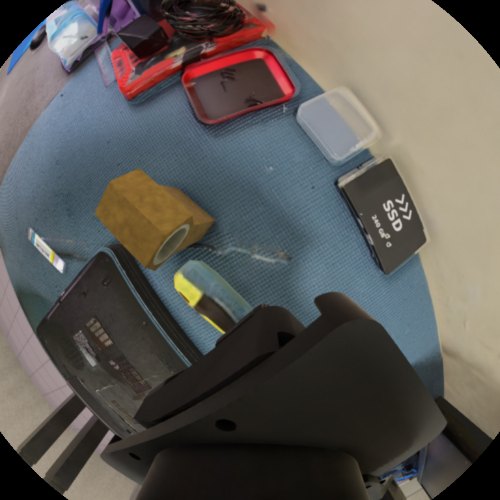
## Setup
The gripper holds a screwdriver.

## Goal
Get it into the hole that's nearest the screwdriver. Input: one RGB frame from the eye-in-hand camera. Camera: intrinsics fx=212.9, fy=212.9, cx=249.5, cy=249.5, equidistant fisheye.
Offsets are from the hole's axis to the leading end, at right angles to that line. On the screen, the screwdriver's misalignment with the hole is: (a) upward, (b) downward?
(b) downward
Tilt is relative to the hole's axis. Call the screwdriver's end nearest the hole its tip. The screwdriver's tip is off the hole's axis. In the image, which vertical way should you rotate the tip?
Down
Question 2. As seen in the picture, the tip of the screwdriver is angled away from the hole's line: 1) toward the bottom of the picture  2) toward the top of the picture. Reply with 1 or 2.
2
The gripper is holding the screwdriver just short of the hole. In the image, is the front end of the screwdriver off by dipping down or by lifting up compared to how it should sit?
up
